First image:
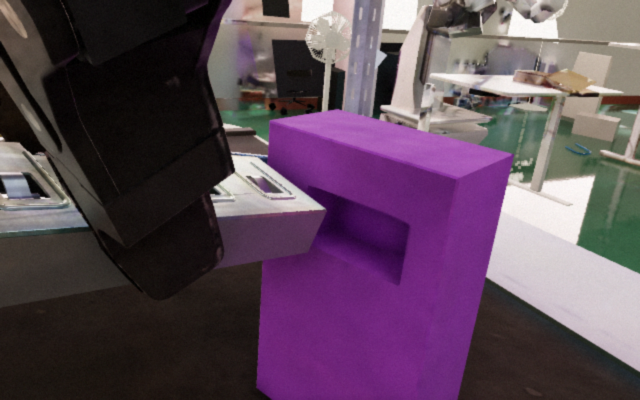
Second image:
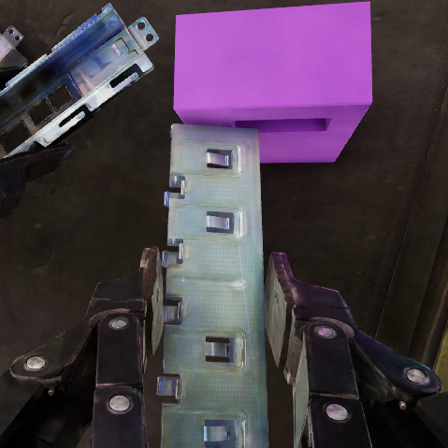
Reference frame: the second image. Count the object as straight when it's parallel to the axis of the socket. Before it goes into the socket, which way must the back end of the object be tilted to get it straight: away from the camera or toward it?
The back end must be tilted 12° away from the camera.
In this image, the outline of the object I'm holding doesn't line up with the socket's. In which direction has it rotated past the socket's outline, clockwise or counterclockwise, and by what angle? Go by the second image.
Clockwise, 14°.
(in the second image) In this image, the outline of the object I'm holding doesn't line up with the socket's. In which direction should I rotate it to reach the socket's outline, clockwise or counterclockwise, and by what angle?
Counterclockwise, 14°.
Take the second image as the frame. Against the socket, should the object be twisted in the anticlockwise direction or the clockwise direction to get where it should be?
anticlockwise
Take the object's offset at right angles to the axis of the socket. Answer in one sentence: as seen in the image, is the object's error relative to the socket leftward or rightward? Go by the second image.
Its error is leftward.
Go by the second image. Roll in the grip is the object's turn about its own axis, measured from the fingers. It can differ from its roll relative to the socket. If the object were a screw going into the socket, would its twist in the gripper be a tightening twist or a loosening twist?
It would be a tightening twist of 4 degrees.
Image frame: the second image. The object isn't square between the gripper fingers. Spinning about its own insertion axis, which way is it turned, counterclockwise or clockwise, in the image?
clockwise
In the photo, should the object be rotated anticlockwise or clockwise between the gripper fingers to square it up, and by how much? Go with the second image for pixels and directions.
It should be rotated 4° anticlockwise between the fingers.
